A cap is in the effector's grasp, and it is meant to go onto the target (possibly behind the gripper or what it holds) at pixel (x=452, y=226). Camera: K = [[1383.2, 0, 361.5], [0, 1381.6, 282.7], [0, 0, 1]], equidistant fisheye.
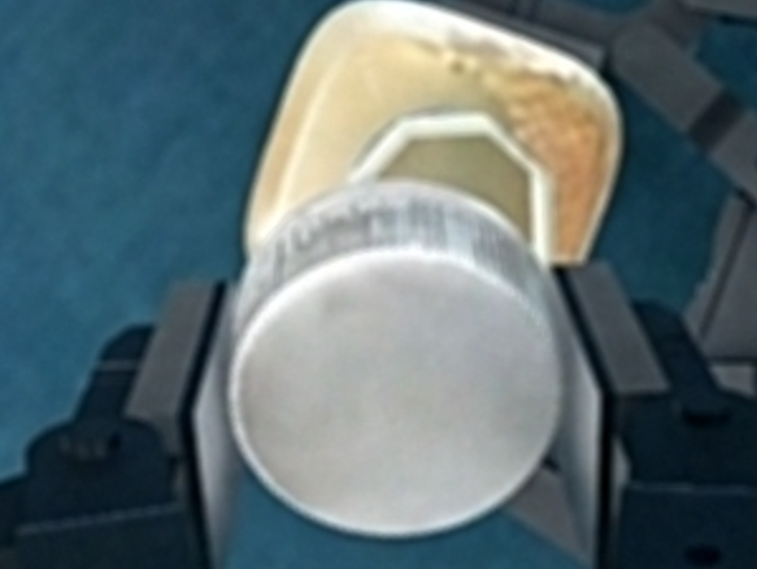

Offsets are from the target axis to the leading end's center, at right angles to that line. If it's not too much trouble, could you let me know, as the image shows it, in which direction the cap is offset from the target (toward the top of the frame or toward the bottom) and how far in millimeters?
Toward the bottom of the frame, 5 mm

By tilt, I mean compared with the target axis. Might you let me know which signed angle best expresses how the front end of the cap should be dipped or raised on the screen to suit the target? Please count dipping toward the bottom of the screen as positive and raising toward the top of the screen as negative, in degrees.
+14°

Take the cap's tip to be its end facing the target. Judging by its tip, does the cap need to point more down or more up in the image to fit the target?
down

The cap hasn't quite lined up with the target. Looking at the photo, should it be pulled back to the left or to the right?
It should be pulled back to the right.

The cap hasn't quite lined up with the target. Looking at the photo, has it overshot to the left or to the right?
It has overshot to the left.

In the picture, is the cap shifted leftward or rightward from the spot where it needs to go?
It's shifted leftward.
